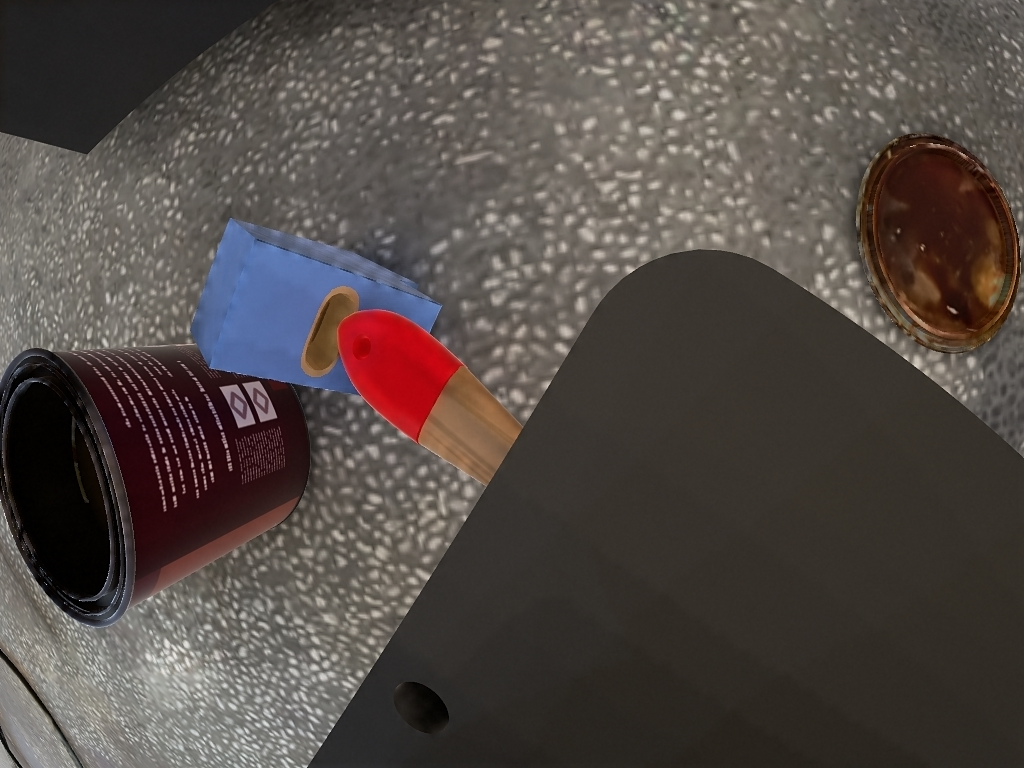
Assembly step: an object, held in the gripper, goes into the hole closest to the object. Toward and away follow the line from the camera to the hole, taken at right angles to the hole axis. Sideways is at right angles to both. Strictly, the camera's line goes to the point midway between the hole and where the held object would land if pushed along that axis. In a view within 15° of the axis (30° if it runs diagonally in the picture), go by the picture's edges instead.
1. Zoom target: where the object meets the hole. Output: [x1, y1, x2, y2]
[280, 250, 540, 510]
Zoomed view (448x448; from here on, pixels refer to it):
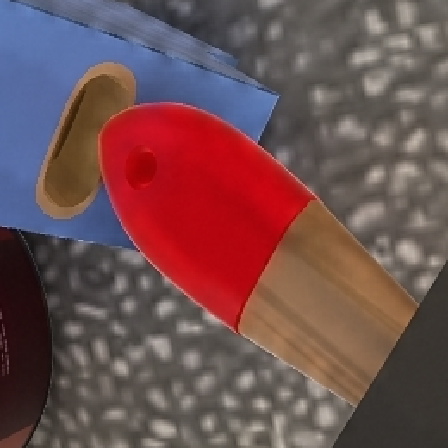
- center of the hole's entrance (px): (86, 142)
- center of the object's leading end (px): (111, 127)
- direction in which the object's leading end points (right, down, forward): [-0.73, -0.54, 0.42]
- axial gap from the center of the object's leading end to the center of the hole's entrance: 1 mm
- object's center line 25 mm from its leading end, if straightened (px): (176, 180)
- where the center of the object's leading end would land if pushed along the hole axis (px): (109, 126)
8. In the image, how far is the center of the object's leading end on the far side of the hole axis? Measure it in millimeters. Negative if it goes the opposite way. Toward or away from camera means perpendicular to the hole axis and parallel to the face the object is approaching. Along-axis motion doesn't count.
2
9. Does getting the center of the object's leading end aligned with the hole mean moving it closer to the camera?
yes
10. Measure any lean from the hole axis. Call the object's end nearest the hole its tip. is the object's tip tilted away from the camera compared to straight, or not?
no
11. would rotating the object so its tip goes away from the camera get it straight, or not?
yes
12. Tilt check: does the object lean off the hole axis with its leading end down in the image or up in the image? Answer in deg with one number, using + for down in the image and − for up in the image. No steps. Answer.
-1
